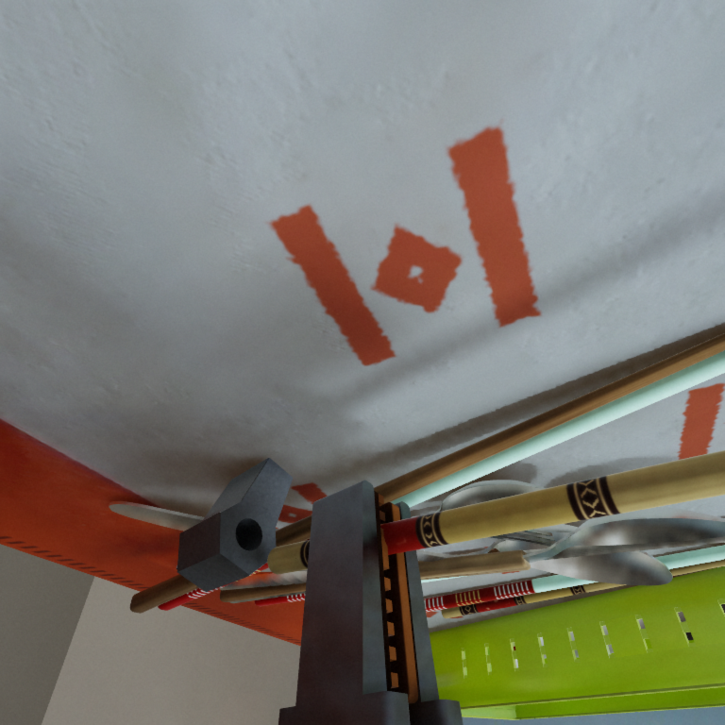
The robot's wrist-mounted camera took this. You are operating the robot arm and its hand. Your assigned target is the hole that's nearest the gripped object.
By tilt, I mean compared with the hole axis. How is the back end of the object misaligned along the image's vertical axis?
Tilted down
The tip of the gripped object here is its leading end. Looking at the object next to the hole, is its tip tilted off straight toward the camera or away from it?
Its tip is tilted off toward the camera.
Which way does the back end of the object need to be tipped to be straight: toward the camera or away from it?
The back end needs to be tipped toward the camera.
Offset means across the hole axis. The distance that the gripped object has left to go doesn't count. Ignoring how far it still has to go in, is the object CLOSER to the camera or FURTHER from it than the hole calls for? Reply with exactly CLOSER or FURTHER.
FURTHER
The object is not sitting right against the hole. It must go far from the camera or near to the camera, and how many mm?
Near to the camera, by 2 mm.
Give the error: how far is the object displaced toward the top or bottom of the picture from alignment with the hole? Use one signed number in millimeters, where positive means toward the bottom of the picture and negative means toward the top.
+9 mm
